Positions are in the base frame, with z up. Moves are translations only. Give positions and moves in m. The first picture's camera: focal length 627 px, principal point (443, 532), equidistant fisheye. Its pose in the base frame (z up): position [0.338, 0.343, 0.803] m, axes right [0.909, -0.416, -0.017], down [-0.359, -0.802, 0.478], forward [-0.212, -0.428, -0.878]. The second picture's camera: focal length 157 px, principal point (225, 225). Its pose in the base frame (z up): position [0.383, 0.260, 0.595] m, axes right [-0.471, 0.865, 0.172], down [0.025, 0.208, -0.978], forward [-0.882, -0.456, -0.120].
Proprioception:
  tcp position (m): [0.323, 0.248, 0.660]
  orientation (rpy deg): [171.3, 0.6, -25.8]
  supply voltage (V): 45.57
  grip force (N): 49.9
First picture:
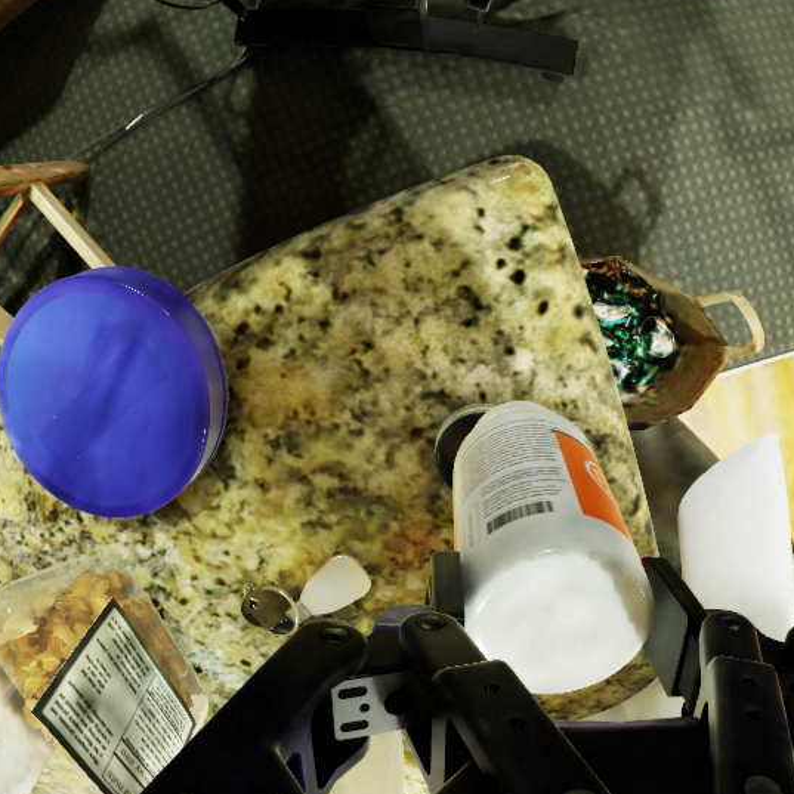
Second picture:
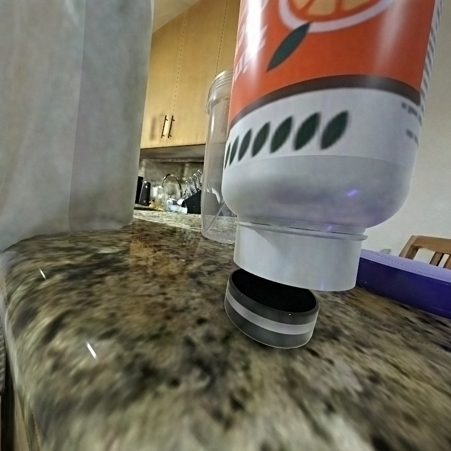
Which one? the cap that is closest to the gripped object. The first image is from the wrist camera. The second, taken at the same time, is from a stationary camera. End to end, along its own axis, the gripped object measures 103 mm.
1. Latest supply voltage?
45.57 V

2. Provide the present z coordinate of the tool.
0.660

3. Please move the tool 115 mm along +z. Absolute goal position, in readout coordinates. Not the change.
[0.323, 0.248, 0.775]

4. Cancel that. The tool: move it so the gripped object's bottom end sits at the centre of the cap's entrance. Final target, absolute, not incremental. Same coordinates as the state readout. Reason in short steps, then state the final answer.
Now at [0.323, 0.248, 0.660]
Move by [-0.016, -0.006, -0.016]
x: 0.323 - 0.016 = 0.307
y: 0.248 - 0.006 = 0.242
z: 0.660 - 0.016 = 0.644
Answer: [0.307, 0.242, 0.644]
